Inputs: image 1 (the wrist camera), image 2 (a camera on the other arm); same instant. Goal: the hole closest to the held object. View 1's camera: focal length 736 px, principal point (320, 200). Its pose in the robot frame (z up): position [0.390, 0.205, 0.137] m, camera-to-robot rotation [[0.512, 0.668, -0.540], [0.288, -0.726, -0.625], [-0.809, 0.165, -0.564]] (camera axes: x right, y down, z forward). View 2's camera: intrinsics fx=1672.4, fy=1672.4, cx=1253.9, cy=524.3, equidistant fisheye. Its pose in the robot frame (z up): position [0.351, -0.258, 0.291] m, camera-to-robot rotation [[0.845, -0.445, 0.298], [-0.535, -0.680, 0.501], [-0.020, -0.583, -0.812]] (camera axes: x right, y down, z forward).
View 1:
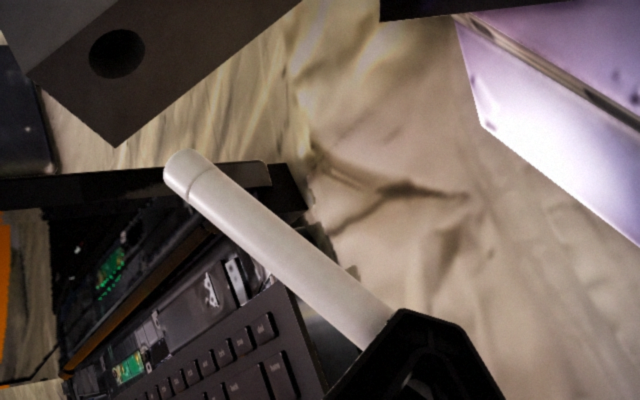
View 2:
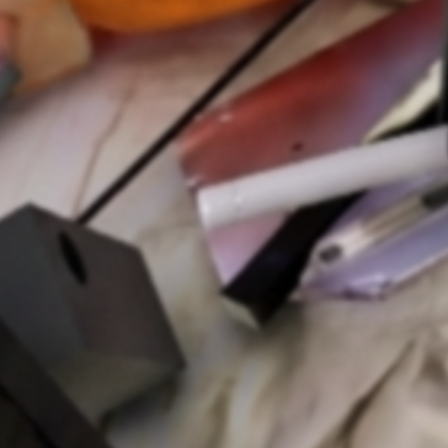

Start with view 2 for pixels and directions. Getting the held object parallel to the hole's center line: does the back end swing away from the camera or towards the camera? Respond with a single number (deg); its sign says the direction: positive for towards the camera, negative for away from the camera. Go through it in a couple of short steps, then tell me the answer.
If it were straight, the held object would be seen about 80° from end-on
It's seen about 91° from end-on
Its back end leans 91 - 80 = 11° away from the camera, so its leading end points towards the camera
Answer: 11

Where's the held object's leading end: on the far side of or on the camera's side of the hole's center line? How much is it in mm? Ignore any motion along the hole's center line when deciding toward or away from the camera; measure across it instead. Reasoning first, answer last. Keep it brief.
View 2: leading end at (200, 212), hole at (73, 258)
View 1: leading end at (177, 164), hole at (117, 54)
Let g be the gap along the axis, d the offset away from view 2's camera, and s the offset downward in view 2
s ≈ 5.2 mm
In view 2 it looks 33.2 mm out along the axis: 0.97 g + 0.26 d = 33.2
In view 1 it looks -2.1 mm across the axis (right is positive): 0.91 d + 0.41 s = -2.1
Solving: g = 35.5 mm, d = -4.7 mm
Answer: 4.7 mm to the camera's side

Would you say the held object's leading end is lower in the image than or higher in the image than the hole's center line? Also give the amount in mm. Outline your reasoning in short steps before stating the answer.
Leading end at (200, 212), hole at (73, 258)
Gap along the axis ≈ 35.6 mm
Pushed straight in, it lands at (77, 280)
Its miss has a component of 21.3 px down in the image
Scale that way ≈ 4.06 px/mm
Offset = 21.3 / 4.06 = 5.2 mm
Answer: 5.2 mm lower

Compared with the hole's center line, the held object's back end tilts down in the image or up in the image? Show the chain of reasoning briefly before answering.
Leading end at (200, 212)
50 mm back along its center line: (393, 160)
If it were straight, that would be at (381, 119)
The difference has a component of 42.9 px down in the image
At about 4.05 px/mm, that's 42.9 / 4.05 = 10.6 mm
Its back end leans asin(10.6 / 50) = 12° that way, so its leading end points up in the image
Answer: Down

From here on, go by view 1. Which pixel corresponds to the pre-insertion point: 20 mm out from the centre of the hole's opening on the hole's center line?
(147, 101)

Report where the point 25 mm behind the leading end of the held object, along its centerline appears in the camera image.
(251, 225)

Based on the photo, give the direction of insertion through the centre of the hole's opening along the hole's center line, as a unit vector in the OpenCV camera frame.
[-0.51, -0.67, 0.54]

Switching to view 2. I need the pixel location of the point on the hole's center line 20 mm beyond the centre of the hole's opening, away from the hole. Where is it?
(140, 220)

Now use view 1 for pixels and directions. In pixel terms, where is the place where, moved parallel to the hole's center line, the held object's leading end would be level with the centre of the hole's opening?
(121, 76)
